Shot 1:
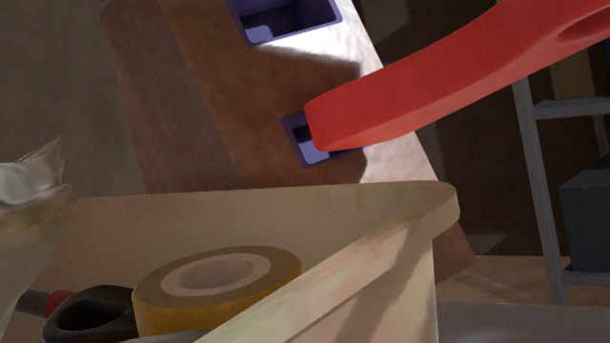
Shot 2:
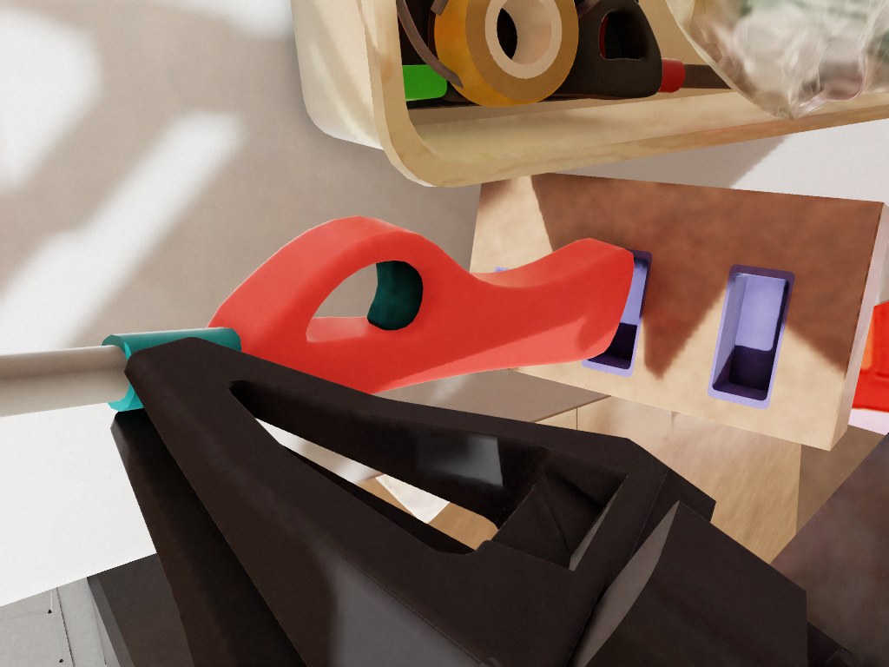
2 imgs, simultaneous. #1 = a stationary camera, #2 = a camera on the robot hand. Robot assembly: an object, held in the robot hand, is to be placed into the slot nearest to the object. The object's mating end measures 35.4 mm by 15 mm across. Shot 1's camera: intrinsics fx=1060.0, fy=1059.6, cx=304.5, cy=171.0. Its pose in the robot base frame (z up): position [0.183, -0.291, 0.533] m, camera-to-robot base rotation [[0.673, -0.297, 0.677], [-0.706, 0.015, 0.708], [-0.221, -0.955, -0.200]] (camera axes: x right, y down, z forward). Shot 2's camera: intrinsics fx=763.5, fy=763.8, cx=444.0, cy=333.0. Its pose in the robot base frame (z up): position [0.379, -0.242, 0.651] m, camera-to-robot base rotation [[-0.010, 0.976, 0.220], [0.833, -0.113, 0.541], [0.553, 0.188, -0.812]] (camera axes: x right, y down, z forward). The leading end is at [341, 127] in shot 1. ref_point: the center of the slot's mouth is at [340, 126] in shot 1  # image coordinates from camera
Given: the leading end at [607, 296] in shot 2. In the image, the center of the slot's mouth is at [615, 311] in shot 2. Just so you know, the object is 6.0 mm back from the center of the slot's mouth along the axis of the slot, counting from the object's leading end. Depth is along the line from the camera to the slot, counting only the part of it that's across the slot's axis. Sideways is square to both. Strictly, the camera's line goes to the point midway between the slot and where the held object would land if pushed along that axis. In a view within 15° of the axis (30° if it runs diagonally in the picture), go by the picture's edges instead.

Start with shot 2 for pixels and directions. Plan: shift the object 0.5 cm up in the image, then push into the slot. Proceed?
No. That move goes the wrong way. Tilt the object's tail end 5° toward the camera, pivoting on its leading end. Turn it 8° counterclockwise, as seen from its tail end. Shift the object 0.5 cm down in the image. Then guide it straight in.
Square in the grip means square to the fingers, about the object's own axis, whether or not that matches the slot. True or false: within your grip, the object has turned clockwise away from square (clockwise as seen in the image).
False
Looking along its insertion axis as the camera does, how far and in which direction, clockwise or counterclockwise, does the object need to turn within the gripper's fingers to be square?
It needs to turn 16° clockwise in the fingers.
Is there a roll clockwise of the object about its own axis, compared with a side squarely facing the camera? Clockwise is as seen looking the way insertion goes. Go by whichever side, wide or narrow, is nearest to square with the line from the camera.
Yes
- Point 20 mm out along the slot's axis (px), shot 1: [374, 102]
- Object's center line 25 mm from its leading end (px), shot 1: [389, 102]
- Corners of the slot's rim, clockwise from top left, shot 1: [286, 118], [371, 90], [392, 134], [308, 165]
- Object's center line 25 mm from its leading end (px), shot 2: [568, 299]
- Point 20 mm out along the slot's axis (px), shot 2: [591, 313]
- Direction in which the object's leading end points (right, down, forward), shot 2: [0.63, -0.07, 0.77]
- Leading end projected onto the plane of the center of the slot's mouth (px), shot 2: [614, 296]
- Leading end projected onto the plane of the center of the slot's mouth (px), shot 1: [331, 134]
